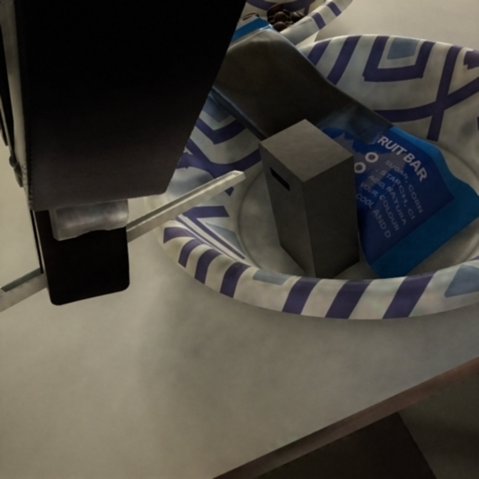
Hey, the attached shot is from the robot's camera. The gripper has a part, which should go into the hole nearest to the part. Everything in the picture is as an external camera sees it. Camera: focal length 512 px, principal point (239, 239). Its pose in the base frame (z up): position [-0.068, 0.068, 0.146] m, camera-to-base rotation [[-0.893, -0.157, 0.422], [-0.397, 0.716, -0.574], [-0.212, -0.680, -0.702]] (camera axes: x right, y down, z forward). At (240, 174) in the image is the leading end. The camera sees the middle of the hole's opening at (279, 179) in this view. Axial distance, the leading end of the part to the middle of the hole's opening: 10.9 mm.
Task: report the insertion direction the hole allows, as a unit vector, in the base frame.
[-0.61, -0.79, 0.00]

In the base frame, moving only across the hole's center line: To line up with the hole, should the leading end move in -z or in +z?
-z
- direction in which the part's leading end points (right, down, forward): [0.85, -0.48, 0.20]

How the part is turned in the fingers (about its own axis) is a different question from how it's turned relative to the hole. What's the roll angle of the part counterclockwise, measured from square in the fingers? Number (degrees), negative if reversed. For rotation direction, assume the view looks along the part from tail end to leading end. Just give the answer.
+24
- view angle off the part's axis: 75°

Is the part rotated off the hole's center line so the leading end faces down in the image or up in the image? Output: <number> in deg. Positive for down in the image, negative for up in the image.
-1

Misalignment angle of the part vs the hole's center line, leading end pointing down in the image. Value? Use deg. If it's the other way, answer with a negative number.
-1
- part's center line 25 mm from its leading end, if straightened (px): (167, 211)
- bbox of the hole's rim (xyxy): [269, 167, 289, 191]

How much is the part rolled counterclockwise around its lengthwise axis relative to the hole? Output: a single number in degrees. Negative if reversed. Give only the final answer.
+28

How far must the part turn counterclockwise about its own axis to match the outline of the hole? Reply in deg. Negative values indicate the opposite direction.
-28
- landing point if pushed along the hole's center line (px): (270, 158)
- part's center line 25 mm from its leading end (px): (168, 212)

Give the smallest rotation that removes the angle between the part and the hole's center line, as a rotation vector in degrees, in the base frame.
[0, 0, -1]
